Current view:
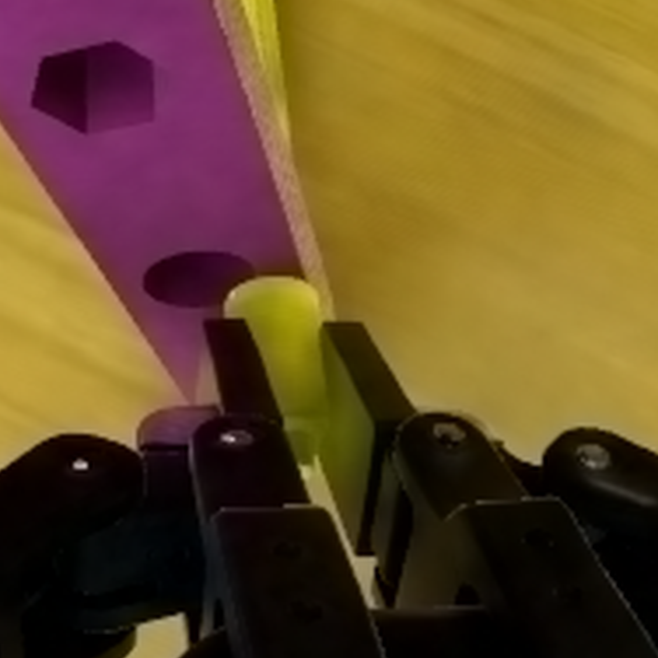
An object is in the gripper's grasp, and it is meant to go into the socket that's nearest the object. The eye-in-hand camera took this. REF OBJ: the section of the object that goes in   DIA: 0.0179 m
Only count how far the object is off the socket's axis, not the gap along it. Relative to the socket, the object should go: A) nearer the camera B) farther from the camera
A
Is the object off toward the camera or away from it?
away
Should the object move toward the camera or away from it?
toward
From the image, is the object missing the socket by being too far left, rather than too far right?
No
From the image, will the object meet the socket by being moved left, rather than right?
Yes
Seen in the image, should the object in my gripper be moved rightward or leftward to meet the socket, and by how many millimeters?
Leftward, 11.7 mm
